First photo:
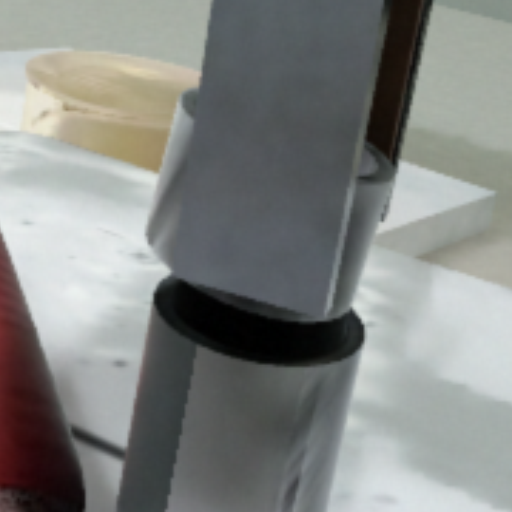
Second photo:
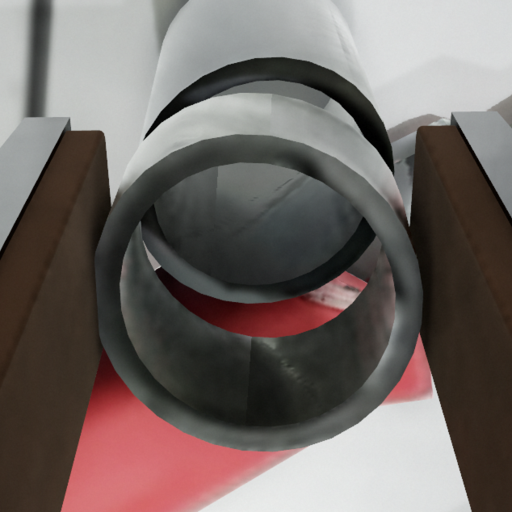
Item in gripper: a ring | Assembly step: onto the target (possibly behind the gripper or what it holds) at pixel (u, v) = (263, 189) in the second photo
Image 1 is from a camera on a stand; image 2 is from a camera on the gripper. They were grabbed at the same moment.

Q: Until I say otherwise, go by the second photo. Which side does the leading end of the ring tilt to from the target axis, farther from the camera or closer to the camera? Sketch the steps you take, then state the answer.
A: If it were straight, the ring would be seen about 24° from end-on
It's seen about 17° from end-on
Its tail end leans 24 - 17 = 7° closer to the camera, so its leading end points farther from the camera
Answer: farther

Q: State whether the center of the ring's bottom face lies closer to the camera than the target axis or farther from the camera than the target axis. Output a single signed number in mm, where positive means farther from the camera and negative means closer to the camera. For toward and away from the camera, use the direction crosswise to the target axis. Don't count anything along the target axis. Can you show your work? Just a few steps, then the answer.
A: The second photo: leading end at (260, 228), target at (263, 189)
The first photo: leading end at (249, 267), target at (258, 309)
Let g be the gap along the axis, d the offset away from the second photo's camera, and s the offset to the right in the second photo
s ≈ -0.8 mm
In the second photo it looks 3.5 mm out along the axis: 0.38 g + 0.93 d + 0.01 s = 3.5
In the first photo it looks 4.6 mm out along the axis: 0.91 g + 0.03 d - 0.42 s = 4.6
Solving: g = 4.6 mm, d = 1.9 mm
Answer: 1.9

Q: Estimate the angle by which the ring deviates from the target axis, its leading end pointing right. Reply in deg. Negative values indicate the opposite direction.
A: 2
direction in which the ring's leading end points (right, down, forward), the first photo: [-0.26, 0.93, 0.27]
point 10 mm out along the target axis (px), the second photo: (270, 233)
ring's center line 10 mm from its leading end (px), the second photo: (260, 262)
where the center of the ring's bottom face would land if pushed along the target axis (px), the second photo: (258, 208)
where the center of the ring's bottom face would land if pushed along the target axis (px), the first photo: (243, 303)

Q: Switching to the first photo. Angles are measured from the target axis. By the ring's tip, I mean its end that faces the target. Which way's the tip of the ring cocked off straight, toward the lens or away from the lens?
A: Toward

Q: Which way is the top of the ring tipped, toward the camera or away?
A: away

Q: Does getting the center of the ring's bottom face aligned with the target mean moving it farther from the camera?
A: no

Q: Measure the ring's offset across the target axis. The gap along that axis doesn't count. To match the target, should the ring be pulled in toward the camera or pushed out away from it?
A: Pulled in
